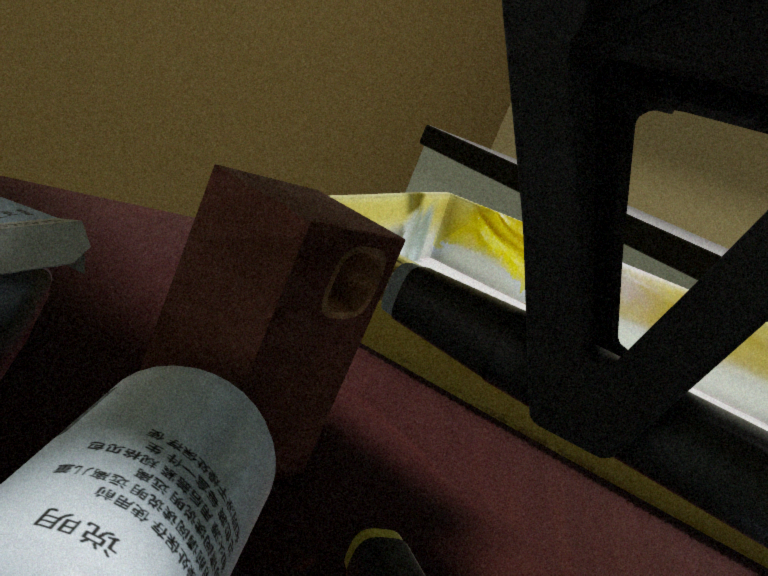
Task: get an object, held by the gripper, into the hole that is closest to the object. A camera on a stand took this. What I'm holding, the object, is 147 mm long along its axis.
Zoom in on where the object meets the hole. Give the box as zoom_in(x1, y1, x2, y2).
zoom_in(250, 100, 540, 390)
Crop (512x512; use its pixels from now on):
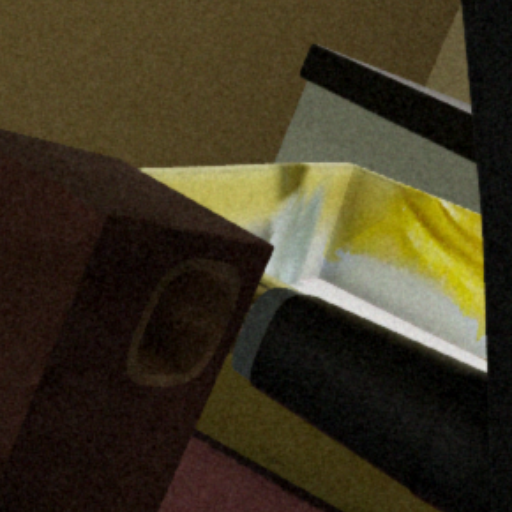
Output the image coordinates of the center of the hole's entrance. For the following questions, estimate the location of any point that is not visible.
(185, 323)
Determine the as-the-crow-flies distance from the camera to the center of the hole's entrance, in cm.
14.7 cm
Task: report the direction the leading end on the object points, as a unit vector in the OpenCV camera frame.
[-0.78, -0.43, 0.45]
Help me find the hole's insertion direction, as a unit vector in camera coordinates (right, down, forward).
[-0.72, -0.45, 0.53]
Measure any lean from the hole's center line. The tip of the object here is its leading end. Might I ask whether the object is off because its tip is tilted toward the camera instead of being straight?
Yes
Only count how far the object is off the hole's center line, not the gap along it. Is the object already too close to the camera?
Yes
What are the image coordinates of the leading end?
(261, 328)
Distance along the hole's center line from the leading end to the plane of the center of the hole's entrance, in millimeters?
10.4 mm
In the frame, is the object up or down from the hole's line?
It's up from the line in the frame.
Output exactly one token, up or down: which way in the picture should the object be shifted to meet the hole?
down
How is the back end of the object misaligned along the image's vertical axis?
Tilted up
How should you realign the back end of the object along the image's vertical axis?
Tilt it down
